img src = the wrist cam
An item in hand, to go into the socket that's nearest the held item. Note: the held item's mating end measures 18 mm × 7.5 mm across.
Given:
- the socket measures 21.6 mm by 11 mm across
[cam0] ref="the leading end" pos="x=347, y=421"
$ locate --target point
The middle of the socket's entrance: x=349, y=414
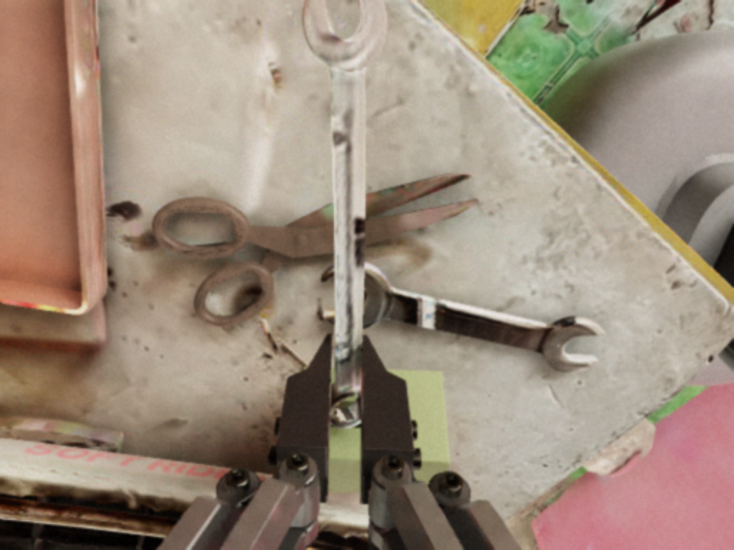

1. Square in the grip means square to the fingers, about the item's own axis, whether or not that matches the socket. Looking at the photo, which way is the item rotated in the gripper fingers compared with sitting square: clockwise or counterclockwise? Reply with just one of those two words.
counterclockwise
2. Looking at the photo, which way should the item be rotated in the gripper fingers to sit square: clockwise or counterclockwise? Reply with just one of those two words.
clockwise
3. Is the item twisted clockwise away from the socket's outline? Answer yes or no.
No
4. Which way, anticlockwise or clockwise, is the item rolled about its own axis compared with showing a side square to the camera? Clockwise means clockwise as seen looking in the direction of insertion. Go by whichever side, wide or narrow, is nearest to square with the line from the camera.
Anticlockwise
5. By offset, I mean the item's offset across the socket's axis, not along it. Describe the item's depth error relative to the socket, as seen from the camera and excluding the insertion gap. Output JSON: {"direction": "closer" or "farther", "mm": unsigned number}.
{"direction": "closer", "mm": 7}
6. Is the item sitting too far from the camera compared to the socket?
No
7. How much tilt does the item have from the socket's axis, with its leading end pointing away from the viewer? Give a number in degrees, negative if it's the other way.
-24
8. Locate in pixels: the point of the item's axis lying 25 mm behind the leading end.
x=346, y=367
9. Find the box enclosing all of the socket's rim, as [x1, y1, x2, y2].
[320, 400, 376, 428]
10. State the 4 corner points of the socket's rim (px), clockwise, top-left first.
x=323, y=400, x=376, y=402, x=375, y=428, x=320, y=426
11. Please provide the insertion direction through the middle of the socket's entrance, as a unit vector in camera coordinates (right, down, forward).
[-0.03, 0.65, 0.76]
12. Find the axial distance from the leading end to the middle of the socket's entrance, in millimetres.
8
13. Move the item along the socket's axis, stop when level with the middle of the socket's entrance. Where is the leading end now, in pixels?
x=347, y=430
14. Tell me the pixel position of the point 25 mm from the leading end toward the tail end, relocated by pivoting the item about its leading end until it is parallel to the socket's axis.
x=347, y=390
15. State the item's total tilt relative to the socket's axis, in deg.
24
